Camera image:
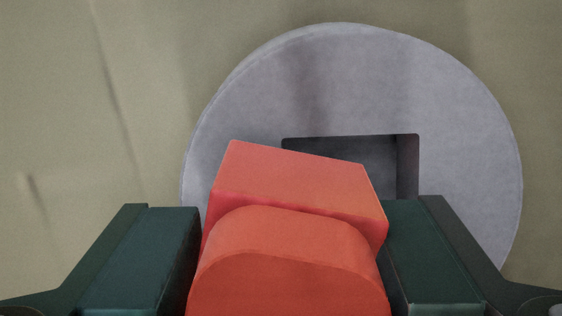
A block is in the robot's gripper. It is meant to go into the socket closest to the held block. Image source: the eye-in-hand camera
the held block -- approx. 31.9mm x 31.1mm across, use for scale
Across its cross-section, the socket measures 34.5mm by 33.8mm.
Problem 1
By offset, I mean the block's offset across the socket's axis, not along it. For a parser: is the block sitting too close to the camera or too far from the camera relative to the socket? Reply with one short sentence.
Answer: It is too close to the camera.
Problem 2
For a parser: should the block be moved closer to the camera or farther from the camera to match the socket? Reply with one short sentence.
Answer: It should be moved farther from the camera.
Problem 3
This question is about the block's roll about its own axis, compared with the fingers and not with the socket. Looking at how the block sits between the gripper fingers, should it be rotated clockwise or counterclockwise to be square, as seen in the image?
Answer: Counterclockwise
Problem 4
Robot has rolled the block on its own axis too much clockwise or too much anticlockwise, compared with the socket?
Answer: clockwise
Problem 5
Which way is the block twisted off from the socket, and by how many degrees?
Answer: Clockwise, 13°
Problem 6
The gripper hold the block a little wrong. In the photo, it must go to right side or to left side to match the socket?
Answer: Right side
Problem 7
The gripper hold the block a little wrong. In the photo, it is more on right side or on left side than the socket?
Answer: Left side
